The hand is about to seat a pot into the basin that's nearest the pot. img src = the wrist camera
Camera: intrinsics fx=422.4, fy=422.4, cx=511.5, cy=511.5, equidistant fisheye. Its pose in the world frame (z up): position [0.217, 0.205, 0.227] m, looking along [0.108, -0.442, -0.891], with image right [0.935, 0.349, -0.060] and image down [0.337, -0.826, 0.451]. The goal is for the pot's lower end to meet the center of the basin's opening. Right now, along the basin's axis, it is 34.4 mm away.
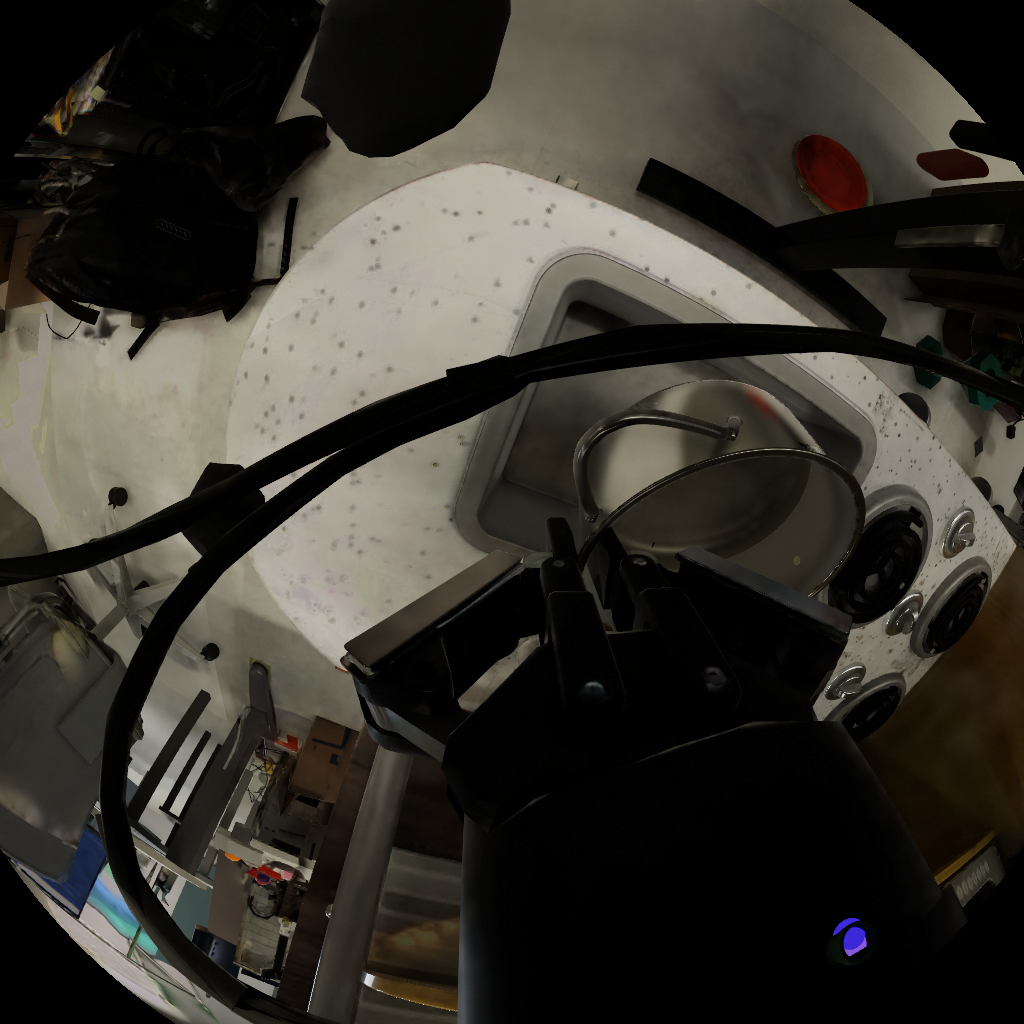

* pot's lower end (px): (693, 474)
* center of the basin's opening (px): (693, 483)
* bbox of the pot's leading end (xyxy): [591, 384, 786, 540]
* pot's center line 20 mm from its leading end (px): (703, 503)
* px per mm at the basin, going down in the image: 1.6
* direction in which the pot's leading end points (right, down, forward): [0.06, -0.73, 0.68]
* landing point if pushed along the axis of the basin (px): (673, 452)
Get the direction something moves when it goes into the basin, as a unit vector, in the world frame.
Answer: [0.00, 0.00, -1.00]
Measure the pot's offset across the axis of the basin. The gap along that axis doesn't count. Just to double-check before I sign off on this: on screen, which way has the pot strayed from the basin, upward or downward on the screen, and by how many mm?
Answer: Upward, 19 mm
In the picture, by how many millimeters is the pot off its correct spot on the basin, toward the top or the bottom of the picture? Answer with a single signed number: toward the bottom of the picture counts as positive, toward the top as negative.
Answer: -19 mm
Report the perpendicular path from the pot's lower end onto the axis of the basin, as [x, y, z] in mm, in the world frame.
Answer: [21.3, -12.2, 0.0]
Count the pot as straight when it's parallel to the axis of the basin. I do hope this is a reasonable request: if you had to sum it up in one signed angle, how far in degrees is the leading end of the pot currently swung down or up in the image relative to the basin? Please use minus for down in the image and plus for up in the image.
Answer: +20°
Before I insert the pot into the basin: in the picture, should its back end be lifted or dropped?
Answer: Lifted
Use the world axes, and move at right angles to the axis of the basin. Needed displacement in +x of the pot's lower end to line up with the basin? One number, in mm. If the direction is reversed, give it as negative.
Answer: 21
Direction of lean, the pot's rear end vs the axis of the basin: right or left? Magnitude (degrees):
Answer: 0°
